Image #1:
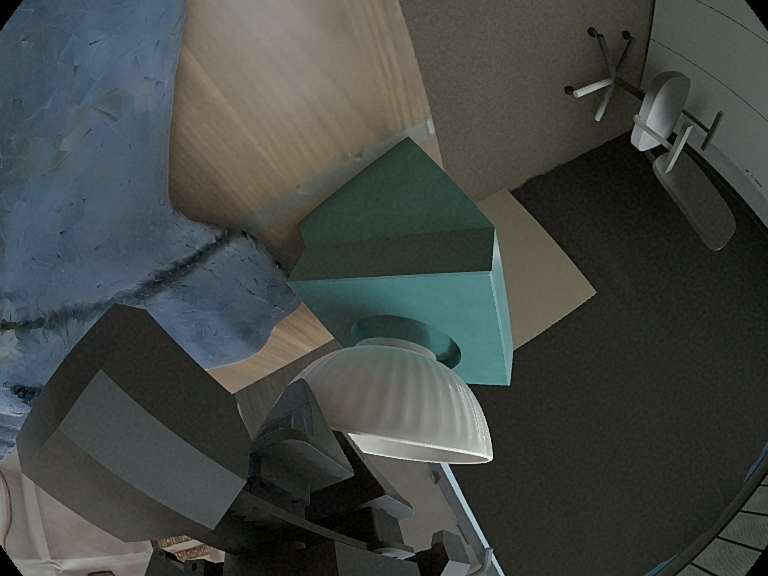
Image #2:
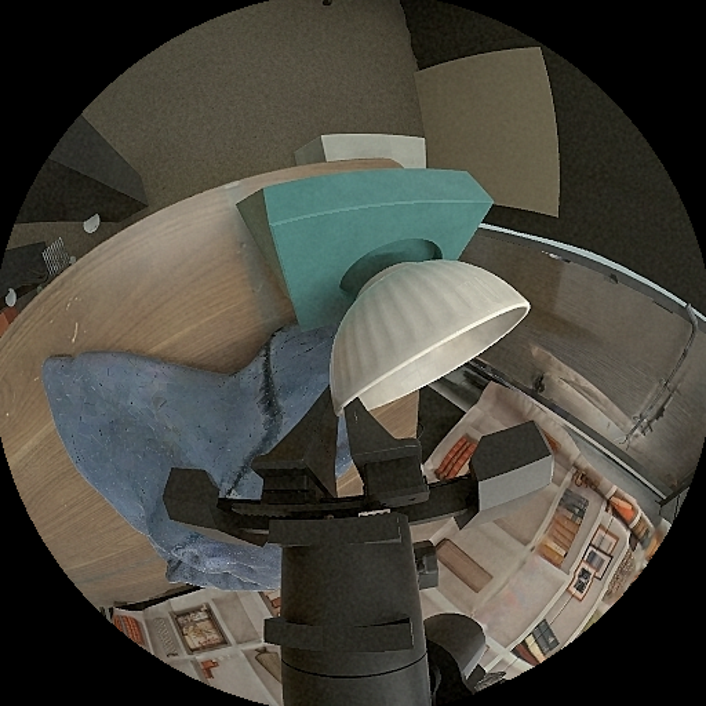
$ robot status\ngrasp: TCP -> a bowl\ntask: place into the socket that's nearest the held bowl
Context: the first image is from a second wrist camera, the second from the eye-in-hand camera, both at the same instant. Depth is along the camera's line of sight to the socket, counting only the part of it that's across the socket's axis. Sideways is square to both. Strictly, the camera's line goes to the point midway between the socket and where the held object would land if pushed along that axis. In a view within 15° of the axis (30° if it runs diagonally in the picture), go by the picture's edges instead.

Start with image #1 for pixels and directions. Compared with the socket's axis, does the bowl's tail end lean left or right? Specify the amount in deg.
Right, 6.3°
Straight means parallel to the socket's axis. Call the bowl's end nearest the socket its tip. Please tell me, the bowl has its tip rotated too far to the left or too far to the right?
Too far to the left.
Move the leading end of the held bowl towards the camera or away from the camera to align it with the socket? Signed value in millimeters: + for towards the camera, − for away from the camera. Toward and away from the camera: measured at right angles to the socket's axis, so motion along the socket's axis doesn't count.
-1.3
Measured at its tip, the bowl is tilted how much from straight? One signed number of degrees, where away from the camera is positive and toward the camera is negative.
-3.5°
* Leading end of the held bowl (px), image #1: (395, 355)
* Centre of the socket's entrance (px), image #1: (405, 348)
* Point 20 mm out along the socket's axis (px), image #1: (397, 373)
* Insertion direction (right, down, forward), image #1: [0.28, -0.76, 0.58]
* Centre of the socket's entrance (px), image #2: (392, 276)
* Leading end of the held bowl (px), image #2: (391, 289)
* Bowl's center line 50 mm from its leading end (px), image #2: (426, 349)
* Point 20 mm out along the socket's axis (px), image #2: (403, 299)
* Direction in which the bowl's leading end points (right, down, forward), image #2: [-0.41, -0.86, 0.32]
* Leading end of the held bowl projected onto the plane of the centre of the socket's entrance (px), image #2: (387, 280)
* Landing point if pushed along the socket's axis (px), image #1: (398, 345)
